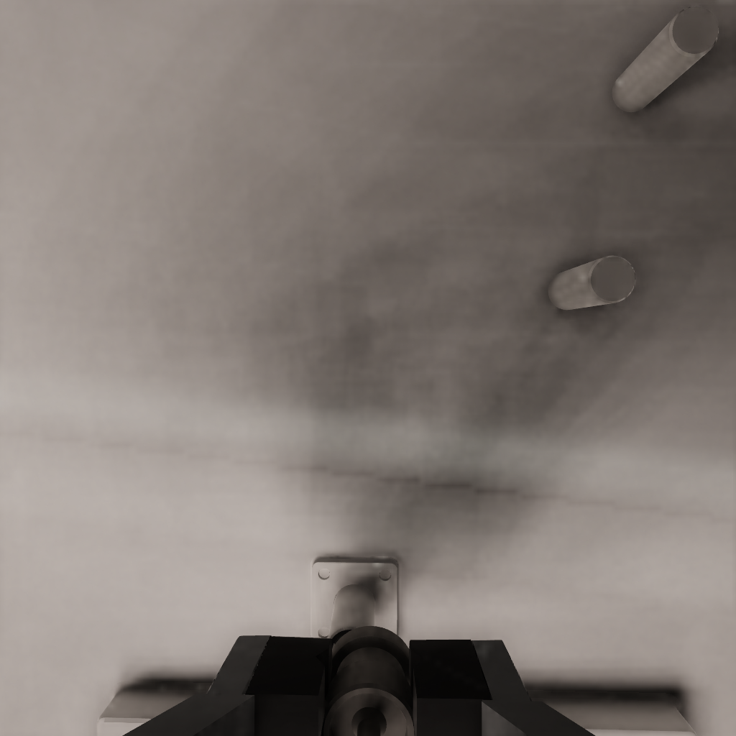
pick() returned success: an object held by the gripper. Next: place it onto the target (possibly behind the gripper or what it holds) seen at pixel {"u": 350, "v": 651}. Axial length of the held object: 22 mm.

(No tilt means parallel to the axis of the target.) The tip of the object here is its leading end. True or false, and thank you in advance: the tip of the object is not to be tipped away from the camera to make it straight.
True
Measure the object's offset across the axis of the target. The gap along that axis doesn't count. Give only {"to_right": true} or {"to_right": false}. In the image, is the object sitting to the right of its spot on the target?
{"to_right": true}
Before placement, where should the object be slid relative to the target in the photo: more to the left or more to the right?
It should be slid more to the left.
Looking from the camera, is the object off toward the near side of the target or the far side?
Far side
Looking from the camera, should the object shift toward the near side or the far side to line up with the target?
Near side
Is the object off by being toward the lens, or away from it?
Away from the lens, 1.8 mm.
